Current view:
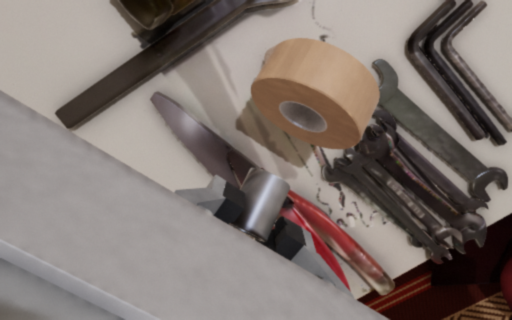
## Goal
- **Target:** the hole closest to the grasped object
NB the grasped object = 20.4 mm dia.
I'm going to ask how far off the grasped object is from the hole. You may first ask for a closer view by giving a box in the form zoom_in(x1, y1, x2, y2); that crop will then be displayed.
zoom_in(170, 60, 390, 280)
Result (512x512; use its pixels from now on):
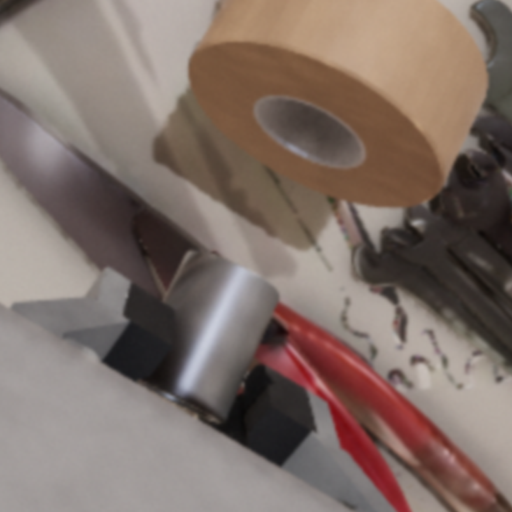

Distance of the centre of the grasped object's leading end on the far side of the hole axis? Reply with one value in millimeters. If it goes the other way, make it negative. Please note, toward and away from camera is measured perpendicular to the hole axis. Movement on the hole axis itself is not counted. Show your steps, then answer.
Leading end at (233, 274), hole at (308, 133)
Gap along the axis ≈ 34.5 mm
Pushed straight in, it lands at (311, 130)
Its miss has a component of 4.2 px toward the camera
Scale that way ≈ 2.06 px/mm
Offset = 4.2 / 2.06 = 2.0 mm
=> -2.0

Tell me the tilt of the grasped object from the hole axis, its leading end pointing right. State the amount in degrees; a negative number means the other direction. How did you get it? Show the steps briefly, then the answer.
Leading end at (233, 274)
20 mm back along its center line: (189, 368)
If it were straight, that would be at (183, 365)
The difference has a component of 6.0 px right
At about 5.34 px/mm, that's 6.0 / 5.34 = 1.1 mm
Its rear end leans asin(1.1 / 20) = 3° that way, so its leading end points left
=> -3
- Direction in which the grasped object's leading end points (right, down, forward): [0.43, -0.87, 0.25]
